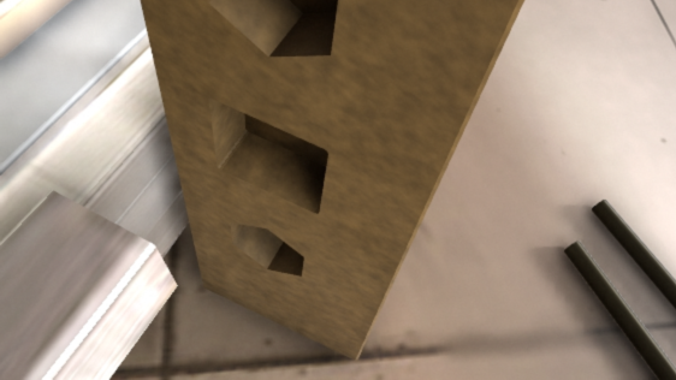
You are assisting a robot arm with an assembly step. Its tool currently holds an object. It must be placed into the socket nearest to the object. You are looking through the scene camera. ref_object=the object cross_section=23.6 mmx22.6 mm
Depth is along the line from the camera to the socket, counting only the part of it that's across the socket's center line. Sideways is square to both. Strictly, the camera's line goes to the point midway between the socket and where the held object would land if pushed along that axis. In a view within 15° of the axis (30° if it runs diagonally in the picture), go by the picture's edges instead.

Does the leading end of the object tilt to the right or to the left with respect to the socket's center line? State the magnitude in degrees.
Right, 1°
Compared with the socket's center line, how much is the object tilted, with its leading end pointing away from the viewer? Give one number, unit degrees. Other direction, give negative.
-5
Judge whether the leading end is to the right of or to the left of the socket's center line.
Left
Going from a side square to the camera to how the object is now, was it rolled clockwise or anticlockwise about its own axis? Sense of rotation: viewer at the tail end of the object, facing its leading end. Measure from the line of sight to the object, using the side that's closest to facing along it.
Anticlockwise
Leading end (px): [118, 240]
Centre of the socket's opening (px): [267, 160]
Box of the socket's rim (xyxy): [208, 97, 328, 215]
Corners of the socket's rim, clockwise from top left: [208, 97], [328, 151], [318, 215], [217, 168]
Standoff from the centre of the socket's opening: 32.6 mm
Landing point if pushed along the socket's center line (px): [208, 128]
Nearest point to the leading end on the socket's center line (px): [187, 277]
